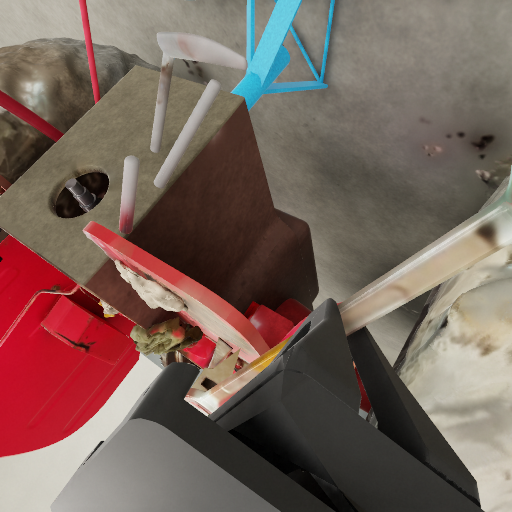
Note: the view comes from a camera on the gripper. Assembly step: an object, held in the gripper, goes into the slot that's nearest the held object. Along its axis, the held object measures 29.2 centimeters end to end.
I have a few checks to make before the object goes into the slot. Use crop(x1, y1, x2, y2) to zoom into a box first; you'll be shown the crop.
crop(20, 262, 270, 512)
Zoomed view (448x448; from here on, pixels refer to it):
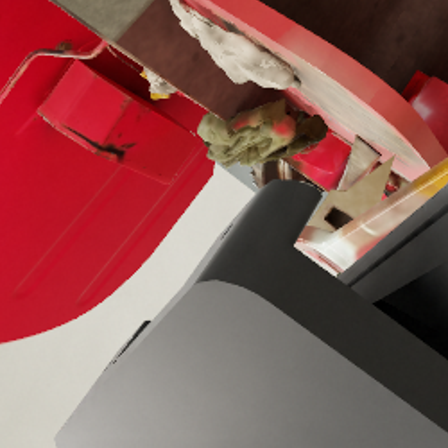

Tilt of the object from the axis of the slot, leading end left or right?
Left

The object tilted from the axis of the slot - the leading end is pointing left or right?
Left

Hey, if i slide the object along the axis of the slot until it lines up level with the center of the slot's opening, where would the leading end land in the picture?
(341,240)

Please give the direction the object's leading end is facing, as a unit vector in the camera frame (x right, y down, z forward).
[-0.45, 0.50, 0.74]

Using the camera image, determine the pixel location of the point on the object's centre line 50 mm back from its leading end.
(359,239)

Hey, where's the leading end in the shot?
(315,266)

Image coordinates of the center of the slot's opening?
(347,226)

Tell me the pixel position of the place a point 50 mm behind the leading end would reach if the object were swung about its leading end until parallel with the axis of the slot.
(304,276)

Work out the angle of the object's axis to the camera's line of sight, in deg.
22 deg

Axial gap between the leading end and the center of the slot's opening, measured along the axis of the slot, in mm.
Unclear when looking along the axis: roughly 261 to 321 mm. A look from the side would settle it.

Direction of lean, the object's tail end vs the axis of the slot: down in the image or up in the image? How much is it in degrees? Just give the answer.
Up, 14 deg

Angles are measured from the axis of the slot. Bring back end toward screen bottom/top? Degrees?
Toward screen bottom, 14°

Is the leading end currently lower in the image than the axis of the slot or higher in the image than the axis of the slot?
Lower

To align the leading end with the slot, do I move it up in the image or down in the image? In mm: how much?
Up, 11 mm
